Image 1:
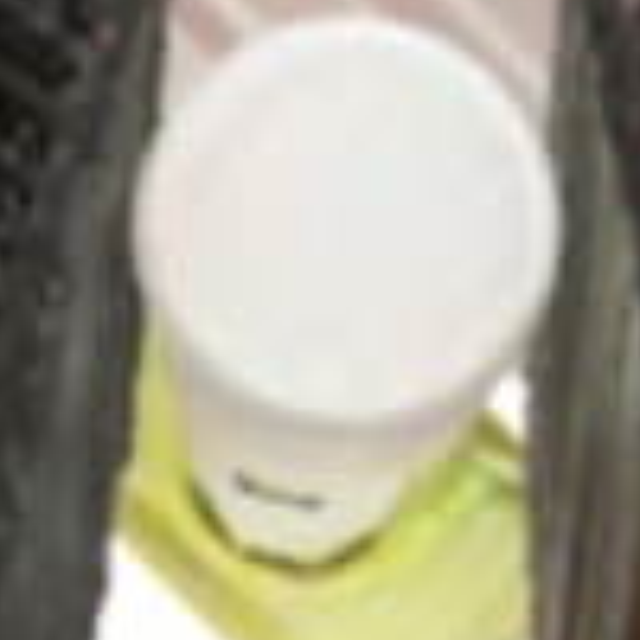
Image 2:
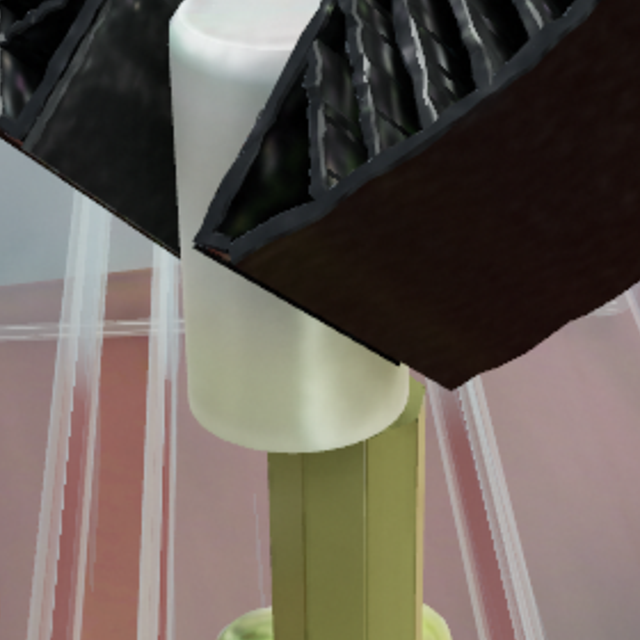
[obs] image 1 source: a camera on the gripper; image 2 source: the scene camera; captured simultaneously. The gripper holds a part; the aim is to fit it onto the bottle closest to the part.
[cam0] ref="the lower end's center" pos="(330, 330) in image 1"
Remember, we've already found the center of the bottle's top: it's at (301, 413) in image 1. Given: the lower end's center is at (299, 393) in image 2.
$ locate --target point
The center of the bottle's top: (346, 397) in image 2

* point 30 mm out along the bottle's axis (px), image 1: (303, 333)
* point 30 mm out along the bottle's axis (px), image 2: (344, 22)
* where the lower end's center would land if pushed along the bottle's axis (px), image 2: (299, 411)
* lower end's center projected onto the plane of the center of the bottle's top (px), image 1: (330, 334)
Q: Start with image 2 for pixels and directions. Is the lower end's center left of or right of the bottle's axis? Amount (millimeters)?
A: left, 3.6 mm
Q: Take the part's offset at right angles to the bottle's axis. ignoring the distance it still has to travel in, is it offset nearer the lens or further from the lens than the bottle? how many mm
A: nearer the lens, 2.0 mm
